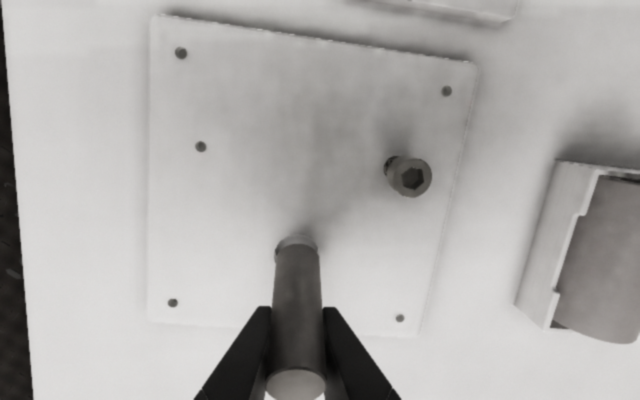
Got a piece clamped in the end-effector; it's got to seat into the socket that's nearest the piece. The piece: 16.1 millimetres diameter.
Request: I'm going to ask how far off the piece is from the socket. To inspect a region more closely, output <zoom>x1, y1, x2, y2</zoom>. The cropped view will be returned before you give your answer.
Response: <zoom>180, 180, 400, 400</zoom>
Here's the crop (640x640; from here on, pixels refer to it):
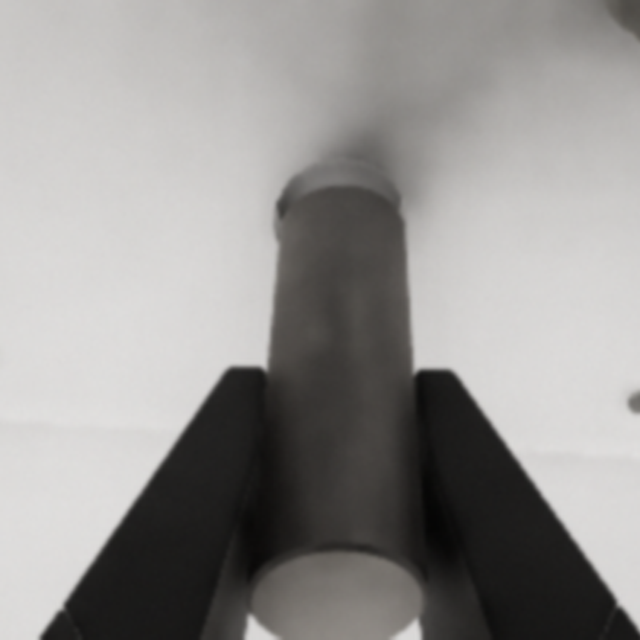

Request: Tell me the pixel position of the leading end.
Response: (342, 232)

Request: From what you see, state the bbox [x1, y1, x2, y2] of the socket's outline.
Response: [275, 159, 405, 280]

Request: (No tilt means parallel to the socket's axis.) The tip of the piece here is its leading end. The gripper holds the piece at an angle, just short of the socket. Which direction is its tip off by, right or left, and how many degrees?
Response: Right, 2.9 degrees

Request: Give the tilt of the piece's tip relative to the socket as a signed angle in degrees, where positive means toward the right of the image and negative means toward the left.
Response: +2.9°

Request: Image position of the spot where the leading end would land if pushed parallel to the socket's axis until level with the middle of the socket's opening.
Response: (342, 221)

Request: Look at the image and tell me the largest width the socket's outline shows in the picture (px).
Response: 131

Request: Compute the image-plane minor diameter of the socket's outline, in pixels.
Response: 121

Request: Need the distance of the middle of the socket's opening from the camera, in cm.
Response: 13.9 cm

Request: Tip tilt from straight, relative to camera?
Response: 16.6° toward the camera.

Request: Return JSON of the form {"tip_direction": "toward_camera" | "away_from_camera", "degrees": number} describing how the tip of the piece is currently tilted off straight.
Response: {"tip_direction": "toward_camera", "degrees": 16.6}

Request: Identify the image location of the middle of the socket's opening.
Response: (340, 221)

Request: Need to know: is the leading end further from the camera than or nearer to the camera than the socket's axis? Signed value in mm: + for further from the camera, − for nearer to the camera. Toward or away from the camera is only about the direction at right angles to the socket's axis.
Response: 0.1

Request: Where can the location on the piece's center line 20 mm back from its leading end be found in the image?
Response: (341, 350)

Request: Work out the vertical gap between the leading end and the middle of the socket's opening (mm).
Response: 3.3
